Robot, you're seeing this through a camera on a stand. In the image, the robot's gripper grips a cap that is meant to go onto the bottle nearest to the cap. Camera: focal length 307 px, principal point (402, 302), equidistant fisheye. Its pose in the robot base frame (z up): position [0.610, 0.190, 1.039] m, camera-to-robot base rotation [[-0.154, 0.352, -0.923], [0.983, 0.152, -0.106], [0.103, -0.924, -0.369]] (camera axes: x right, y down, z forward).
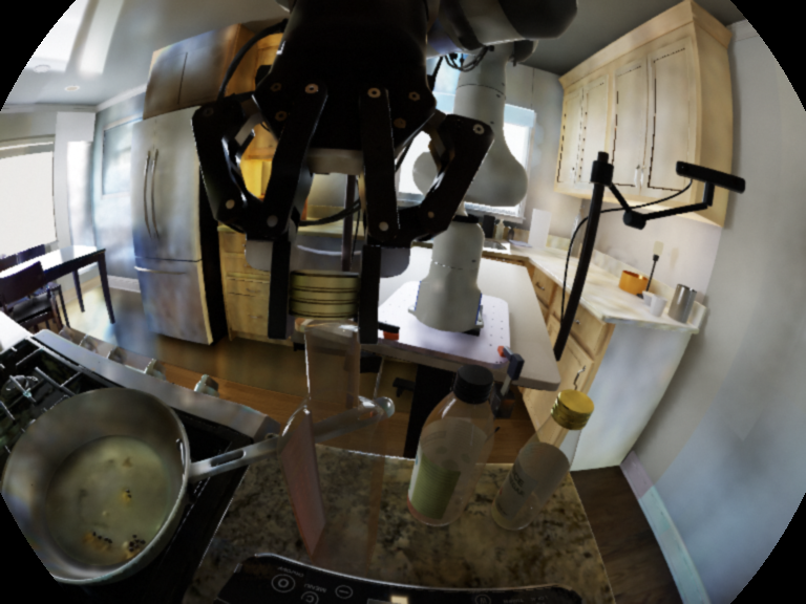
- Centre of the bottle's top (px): (332, 329)

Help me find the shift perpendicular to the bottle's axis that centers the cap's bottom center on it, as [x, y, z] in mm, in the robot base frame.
[-4.2, 2.3, 0.0]

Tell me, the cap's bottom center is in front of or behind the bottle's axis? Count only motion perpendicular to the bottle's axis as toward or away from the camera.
In front

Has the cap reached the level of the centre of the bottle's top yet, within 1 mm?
No

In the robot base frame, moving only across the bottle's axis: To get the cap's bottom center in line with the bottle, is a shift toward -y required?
No
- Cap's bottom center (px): (324, 312)
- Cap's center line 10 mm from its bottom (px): (325, 288)
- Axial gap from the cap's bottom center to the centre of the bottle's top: 9.1 mm
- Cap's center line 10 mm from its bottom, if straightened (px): (324, 289)

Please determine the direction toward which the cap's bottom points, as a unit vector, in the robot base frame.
[0.23, 0.06, -0.97]

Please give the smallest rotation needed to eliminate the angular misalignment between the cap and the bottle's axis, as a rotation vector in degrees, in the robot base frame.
[-4, 13, 0]

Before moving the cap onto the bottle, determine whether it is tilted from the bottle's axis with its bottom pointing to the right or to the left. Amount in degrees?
2° left
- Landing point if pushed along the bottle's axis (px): (324, 332)

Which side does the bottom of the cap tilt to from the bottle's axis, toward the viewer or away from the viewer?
Toward
